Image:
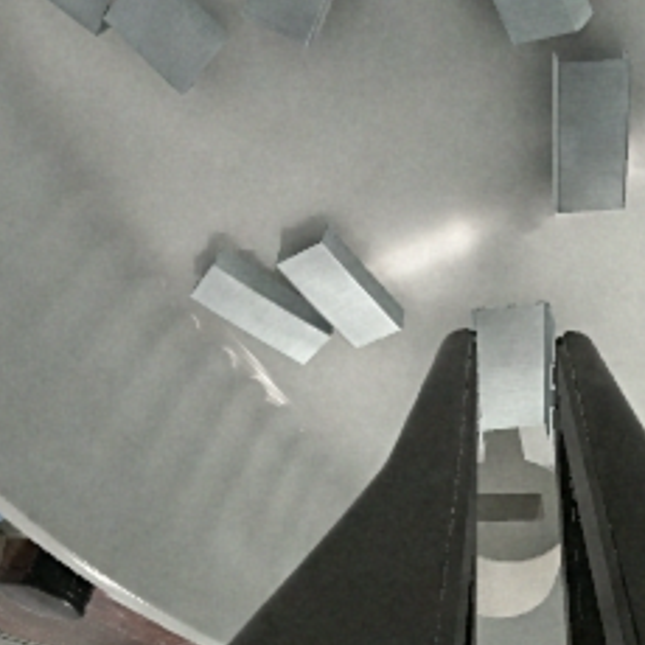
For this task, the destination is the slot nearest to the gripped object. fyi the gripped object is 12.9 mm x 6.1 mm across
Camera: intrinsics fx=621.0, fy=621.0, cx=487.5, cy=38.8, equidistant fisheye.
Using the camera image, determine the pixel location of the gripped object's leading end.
[514, 437]

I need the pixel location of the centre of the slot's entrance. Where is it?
[508, 507]

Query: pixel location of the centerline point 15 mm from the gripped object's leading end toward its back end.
[513, 380]

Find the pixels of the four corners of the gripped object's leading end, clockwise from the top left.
[477, 429], [546, 421], [552, 444], [480, 452]

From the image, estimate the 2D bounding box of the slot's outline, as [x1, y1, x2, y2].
[472, 492, 545, 521]

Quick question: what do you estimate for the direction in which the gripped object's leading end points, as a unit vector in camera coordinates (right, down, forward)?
[0.04, 0.98, 0.20]

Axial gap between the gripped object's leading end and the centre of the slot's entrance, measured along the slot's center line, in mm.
15.8 mm

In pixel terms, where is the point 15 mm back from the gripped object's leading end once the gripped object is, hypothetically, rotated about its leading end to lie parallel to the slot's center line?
[521, 386]

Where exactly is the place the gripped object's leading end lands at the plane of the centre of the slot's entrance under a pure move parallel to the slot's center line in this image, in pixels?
[508, 481]

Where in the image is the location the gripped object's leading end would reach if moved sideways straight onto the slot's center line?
[514, 465]

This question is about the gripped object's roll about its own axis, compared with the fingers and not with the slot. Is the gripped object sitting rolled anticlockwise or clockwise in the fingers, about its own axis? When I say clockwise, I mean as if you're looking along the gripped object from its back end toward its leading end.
Anticlockwise

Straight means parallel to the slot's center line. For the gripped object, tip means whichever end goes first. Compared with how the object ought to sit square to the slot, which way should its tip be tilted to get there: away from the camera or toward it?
Away from the camera

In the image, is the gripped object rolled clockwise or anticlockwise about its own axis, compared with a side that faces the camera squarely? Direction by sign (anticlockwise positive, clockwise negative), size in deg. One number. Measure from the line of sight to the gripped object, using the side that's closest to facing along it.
7

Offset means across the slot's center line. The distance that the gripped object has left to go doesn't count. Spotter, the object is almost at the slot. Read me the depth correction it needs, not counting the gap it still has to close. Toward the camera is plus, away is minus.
+6.5 mm

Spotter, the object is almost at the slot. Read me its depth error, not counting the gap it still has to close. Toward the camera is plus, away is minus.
-6.5 mm
